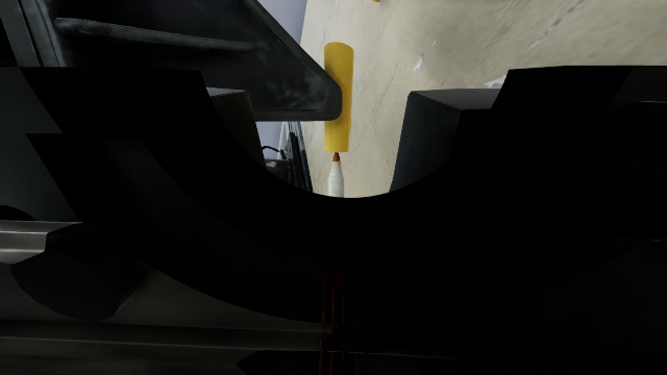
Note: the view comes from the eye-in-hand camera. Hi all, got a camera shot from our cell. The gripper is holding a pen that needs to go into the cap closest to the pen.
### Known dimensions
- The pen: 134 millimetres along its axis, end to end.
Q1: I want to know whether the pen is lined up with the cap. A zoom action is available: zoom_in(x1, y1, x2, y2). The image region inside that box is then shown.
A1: zoom_in(280, 100, 390, 210)
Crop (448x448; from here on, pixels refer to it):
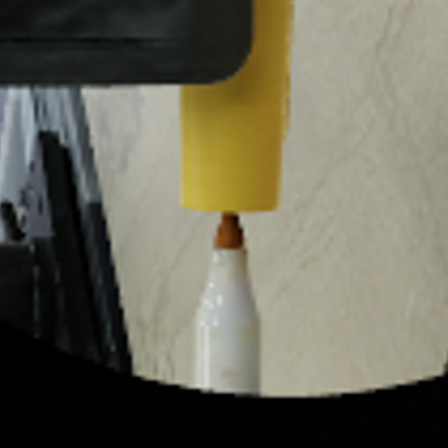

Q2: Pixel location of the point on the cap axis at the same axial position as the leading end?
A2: (230, 211)

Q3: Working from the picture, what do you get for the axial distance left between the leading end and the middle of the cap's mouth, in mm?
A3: 0.6

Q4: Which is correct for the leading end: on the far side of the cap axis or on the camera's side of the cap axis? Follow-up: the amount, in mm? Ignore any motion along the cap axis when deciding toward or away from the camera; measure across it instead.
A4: Can't tell exactly from this view: probably between 1.0 mm to the camera's side and 13.0 mm to the far side. A closer look or another angle would help.

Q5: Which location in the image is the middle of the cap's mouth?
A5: (230, 206)

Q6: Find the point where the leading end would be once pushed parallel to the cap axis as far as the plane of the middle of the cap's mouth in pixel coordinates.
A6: (230, 201)

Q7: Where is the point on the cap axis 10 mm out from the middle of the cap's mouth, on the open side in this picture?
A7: (228, 294)

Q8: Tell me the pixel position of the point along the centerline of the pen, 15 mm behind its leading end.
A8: (228, 333)

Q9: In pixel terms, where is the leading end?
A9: (230, 207)
